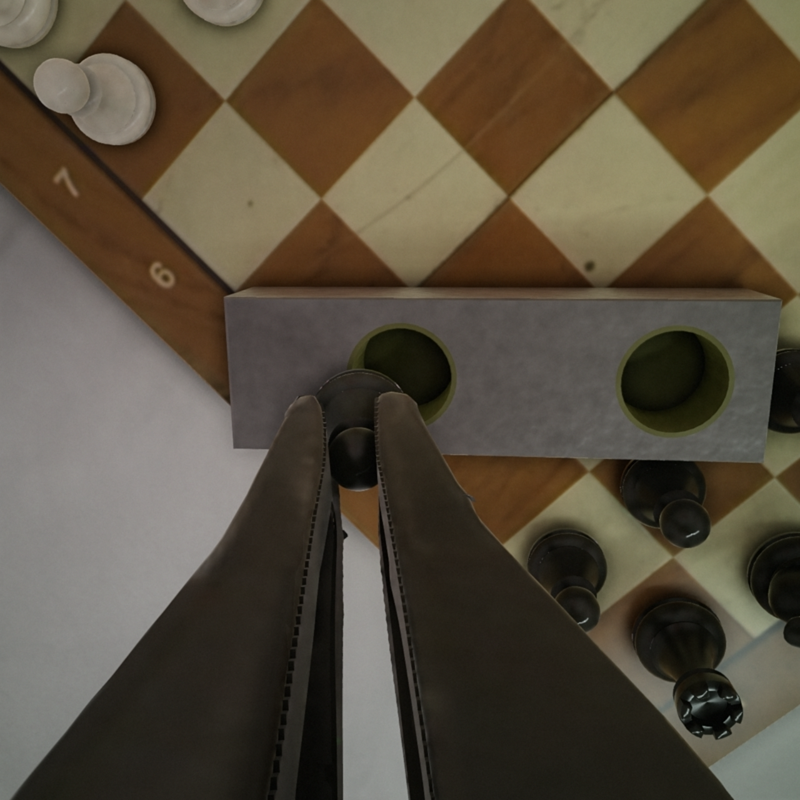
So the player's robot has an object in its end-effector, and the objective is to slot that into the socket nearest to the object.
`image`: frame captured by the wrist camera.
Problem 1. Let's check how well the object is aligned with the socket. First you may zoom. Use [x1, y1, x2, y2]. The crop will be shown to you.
[260, 280, 500, 520]
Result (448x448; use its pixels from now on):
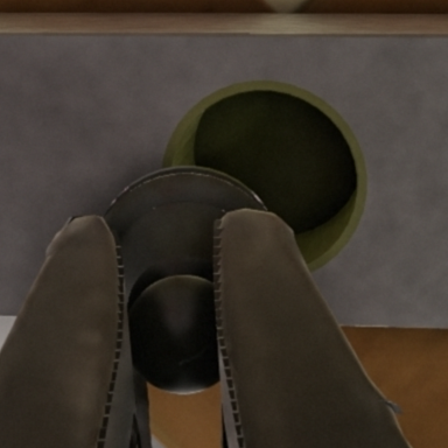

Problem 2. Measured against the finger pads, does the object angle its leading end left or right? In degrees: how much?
Right, 1°

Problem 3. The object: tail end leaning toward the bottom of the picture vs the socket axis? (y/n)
Yes

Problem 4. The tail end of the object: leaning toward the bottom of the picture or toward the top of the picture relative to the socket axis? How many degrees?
Down, 2°

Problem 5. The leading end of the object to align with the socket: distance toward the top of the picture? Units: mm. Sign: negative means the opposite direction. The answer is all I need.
3.2

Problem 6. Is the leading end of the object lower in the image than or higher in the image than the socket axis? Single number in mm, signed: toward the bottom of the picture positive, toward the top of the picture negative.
3.2

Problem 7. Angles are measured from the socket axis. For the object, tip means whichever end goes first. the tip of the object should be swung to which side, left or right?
right

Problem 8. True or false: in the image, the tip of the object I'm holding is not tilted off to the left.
False
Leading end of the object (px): [187, 254]
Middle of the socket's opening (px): [263, 183]
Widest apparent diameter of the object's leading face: 186 px
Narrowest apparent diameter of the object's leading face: 176 px
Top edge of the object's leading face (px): [186, 163]
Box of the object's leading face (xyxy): [94, 163, 280, 341]
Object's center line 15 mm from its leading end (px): [184, 312]
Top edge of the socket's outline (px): [263, 89]
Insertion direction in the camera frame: [0.11, -0.24, 0.96]
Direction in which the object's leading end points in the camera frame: [-0.03, -0.27, 0.96]

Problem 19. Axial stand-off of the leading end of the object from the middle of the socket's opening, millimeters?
Unclear from nearly end-on: roughly 7 to 22 mm. A look from the side would help.
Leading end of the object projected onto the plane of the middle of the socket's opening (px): [211, 214]
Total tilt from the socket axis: 8°
